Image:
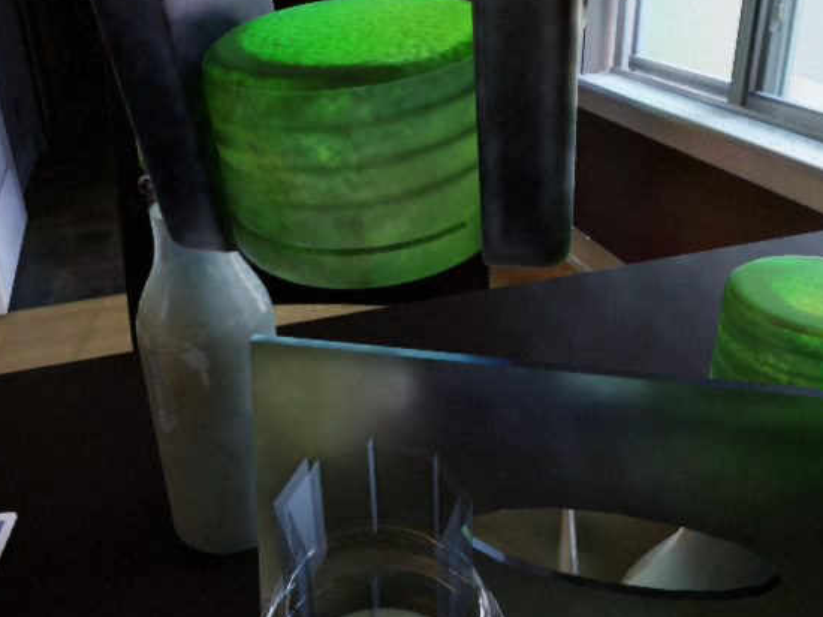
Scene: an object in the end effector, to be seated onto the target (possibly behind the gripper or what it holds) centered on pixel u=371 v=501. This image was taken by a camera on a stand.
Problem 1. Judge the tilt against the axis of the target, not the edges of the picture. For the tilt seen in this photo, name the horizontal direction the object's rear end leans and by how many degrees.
Left, 3°
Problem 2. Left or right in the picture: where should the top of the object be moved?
Right
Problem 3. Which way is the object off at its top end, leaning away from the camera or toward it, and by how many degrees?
Toward the camera, 7°
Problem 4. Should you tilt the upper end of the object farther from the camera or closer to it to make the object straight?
farther
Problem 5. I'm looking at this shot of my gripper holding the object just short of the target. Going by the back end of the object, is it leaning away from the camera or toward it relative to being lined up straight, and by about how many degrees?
Toward the camera, 7°
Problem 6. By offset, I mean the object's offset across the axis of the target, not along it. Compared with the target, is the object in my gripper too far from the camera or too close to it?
It's too far from the camera.
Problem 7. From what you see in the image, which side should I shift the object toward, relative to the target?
The left
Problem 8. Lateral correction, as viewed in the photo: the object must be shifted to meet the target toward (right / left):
Left
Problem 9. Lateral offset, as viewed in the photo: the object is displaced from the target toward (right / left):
Right
